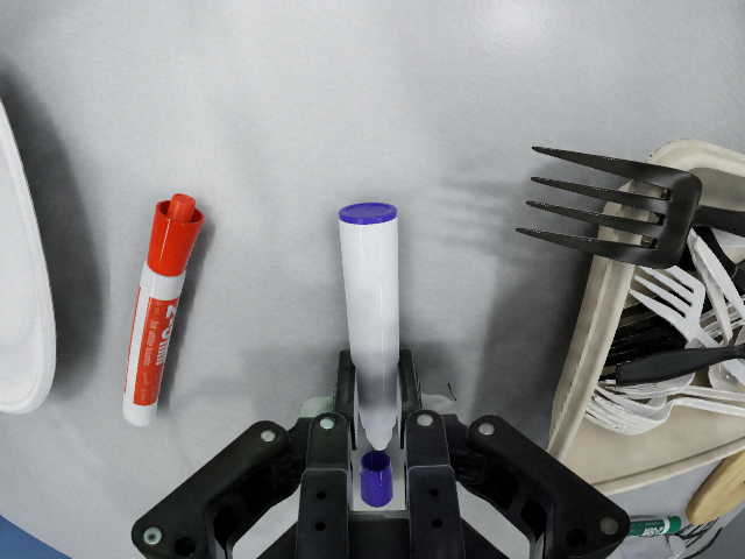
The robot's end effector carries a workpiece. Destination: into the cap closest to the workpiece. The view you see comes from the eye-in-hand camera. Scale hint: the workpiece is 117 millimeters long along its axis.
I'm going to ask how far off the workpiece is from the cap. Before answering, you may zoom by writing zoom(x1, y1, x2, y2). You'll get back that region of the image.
zoom(320, 380, 440, 500)
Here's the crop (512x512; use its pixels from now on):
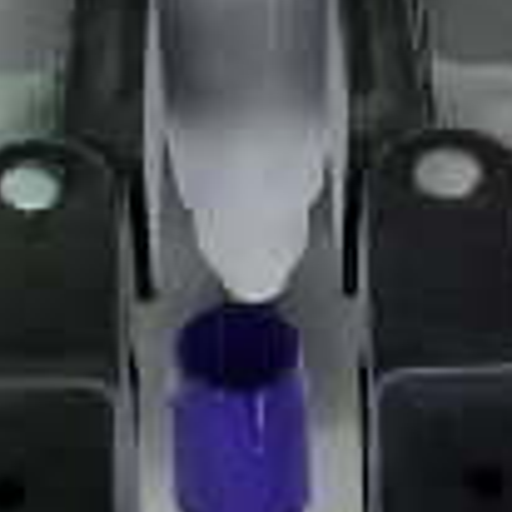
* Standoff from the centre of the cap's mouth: 6.9 mm
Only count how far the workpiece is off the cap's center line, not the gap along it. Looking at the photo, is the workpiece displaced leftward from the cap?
No
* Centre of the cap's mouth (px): (237, 348)
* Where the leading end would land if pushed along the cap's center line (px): (261, 348)
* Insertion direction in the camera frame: [0.03, 0.91, 0.42]
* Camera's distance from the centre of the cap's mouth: 19.7 cm
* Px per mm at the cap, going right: 8.7
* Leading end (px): (260, 311)
